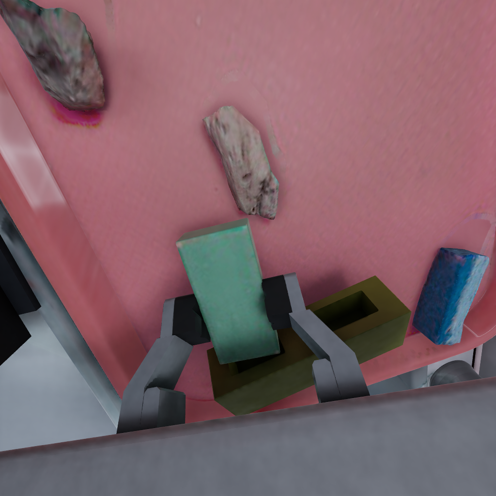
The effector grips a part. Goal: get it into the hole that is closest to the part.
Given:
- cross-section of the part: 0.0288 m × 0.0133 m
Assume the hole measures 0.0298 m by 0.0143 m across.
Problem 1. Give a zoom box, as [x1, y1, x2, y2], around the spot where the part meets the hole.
[160, 180, 400, 420]
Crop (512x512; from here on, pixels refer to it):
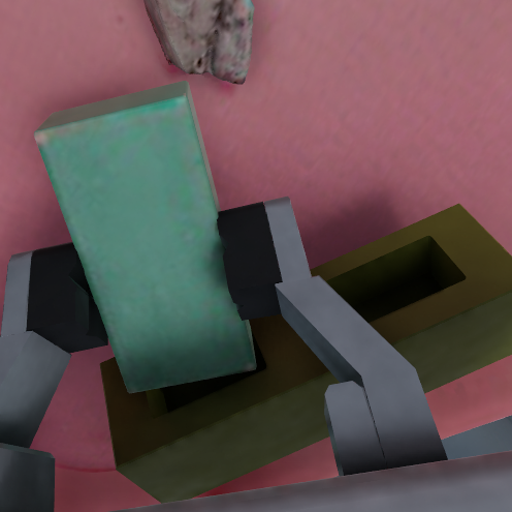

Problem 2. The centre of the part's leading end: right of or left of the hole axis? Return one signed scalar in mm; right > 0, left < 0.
0.8

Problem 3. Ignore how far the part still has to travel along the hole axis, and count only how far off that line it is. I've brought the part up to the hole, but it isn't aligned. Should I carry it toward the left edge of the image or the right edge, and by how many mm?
The left edge, 0.8 mm

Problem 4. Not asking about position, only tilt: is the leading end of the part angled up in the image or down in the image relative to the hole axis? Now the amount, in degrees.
Down, 23°

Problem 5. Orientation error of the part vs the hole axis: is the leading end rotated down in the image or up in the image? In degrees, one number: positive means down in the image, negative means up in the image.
23

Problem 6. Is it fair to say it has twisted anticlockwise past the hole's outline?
No

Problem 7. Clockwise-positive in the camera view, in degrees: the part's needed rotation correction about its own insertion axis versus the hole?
-11°

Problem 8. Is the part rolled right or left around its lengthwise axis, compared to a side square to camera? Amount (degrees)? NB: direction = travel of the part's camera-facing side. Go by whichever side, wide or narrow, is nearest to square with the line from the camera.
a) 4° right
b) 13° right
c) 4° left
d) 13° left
d

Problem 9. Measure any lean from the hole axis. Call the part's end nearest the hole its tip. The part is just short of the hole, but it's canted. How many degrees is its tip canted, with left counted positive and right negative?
+2°

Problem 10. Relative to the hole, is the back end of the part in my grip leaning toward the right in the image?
Yes

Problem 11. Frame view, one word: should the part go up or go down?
up
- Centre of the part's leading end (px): (192, 361)
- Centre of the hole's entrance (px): (201, 365)
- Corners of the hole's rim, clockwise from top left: (139, 364), (246, 316), (267, 368), (151, 419)
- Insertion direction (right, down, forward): [0.30, 0.70, 0.65]
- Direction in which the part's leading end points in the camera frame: [0.24, 0.92, 0.32]
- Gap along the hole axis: 10.1 mm
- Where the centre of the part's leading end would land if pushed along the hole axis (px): (204, 378)
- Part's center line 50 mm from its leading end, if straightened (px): (102, 231)
